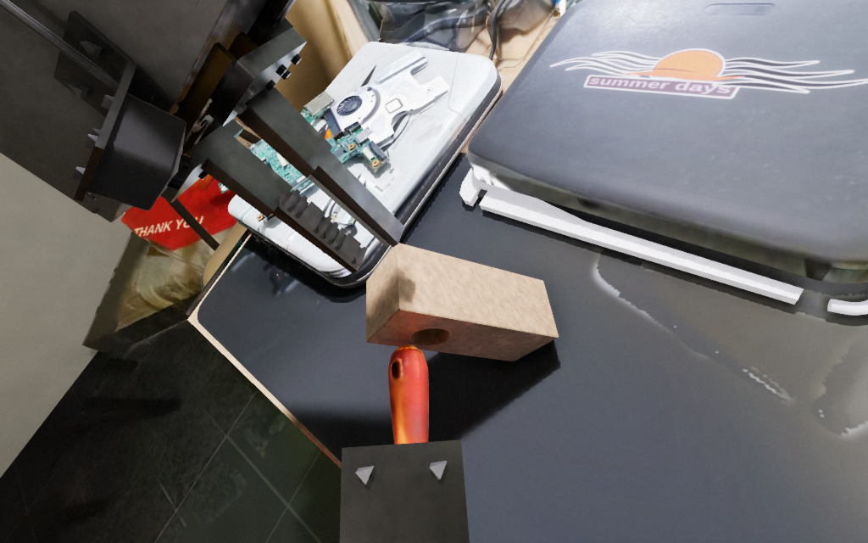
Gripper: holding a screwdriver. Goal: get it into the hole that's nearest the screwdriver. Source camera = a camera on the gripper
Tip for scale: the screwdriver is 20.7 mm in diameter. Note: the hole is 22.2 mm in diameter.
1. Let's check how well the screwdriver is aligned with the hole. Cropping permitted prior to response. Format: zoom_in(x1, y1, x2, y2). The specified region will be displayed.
zoom_in(320, 300, 490, 470)
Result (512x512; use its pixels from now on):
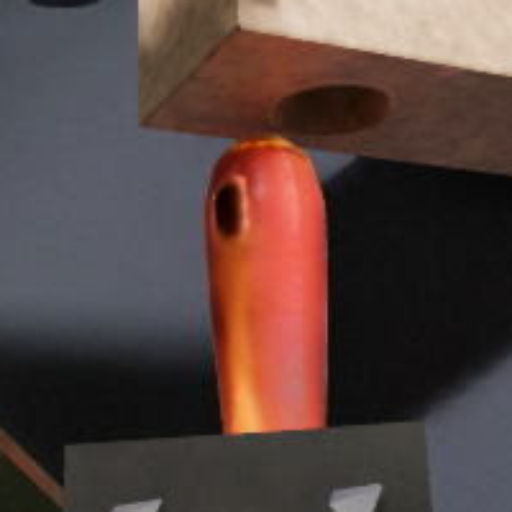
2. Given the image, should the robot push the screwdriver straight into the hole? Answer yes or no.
No. Swing the screwdriver's rear end 6.1 degrees nearer to the camera, pivoting on its leading end. Shift the screwdriver 13.0 mm to the right and 2.0 mm further from the camera. Then push it straight in.
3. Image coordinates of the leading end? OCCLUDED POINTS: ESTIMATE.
(260, 139)
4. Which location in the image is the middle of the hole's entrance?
(332, 111)
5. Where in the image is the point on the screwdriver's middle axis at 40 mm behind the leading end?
(272, 382)
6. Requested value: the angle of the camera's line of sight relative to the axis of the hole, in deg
66.8 degrees
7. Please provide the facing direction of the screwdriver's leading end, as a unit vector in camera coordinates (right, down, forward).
[-0.08, -0.89, 0.44]
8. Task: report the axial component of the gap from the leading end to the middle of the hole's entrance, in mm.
5.0 mm
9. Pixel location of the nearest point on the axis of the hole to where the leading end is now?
(334, 137)
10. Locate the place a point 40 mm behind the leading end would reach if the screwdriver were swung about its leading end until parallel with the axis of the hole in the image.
(273, 378)
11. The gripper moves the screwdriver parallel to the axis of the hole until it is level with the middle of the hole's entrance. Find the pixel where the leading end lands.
(259, 112)
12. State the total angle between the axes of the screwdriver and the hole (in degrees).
6.1 degrees
